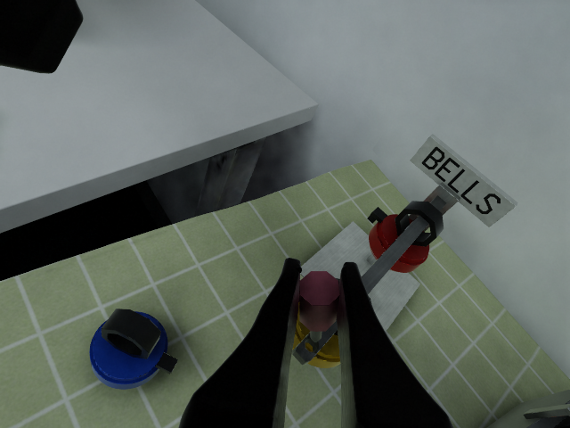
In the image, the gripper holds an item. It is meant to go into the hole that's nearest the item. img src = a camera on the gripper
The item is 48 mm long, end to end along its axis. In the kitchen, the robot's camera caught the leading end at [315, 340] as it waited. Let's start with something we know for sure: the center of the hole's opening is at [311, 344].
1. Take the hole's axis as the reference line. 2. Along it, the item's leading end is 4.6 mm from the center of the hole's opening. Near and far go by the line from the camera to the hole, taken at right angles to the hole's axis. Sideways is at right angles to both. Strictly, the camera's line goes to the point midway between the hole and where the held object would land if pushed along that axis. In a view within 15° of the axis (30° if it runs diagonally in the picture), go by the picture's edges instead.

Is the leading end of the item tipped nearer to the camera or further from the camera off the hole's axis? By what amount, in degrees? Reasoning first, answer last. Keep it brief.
Leading end at [315, 340]
30 mm back along its center line: [317, 310]
If it were straight, that would be at [343, 315]
The difference has a component of 13.8 px nearer to the camera
At about 1.98 px/mm, that's 13.8 / 1.98 = 7.0 mm
Its tail end leans asin(7.0 / 30) = 13° that way, so its leading end points further from the camera
=> Further, 13 degrees
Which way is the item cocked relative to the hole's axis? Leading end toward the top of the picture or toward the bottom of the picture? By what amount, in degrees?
Down, 16 degrees
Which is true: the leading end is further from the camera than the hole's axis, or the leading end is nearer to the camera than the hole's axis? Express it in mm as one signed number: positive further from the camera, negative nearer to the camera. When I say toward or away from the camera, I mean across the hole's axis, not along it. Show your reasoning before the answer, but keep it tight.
Leading end at [315, 340], hole at [311, 344]
Gap along the axis ≈ 4.6 mm
Pushed straight in, it lands at [311, 343]
Its miss has a component of 0.7 px further from the camera
Scale that way ≈ 1.82 px/mm
Offset = 0.7 / 1.82 = 0.4 mm
=> 0.4
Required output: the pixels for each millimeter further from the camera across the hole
1.8
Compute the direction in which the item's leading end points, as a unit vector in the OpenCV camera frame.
[0.03, 0.66, 0.75]
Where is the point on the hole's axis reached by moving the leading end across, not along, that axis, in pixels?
[315, 341]
